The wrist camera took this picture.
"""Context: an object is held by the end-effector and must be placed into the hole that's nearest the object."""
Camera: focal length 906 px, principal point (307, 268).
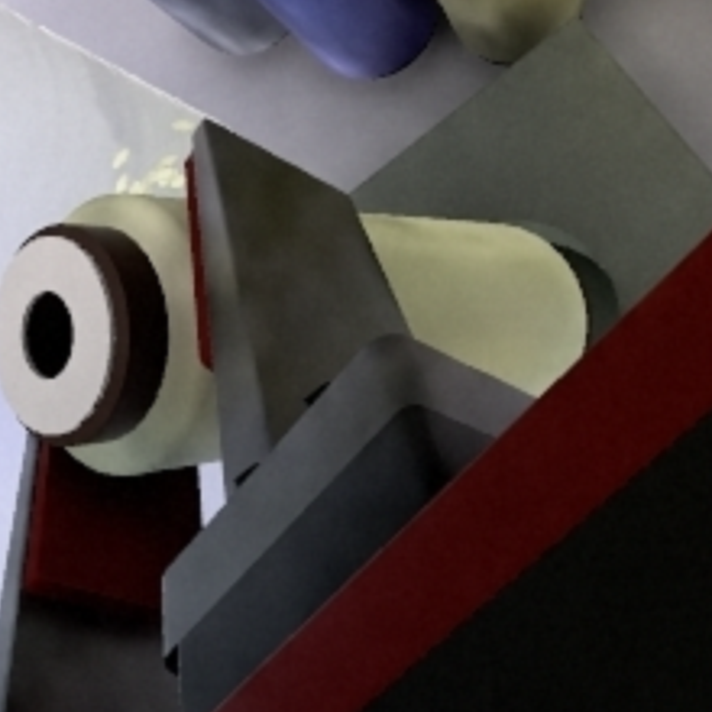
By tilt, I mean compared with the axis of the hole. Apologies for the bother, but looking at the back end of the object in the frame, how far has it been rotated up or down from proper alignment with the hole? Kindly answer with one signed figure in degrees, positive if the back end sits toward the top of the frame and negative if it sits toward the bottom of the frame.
-4°

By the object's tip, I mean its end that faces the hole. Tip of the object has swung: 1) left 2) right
2

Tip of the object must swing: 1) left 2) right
1

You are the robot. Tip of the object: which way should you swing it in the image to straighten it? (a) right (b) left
b
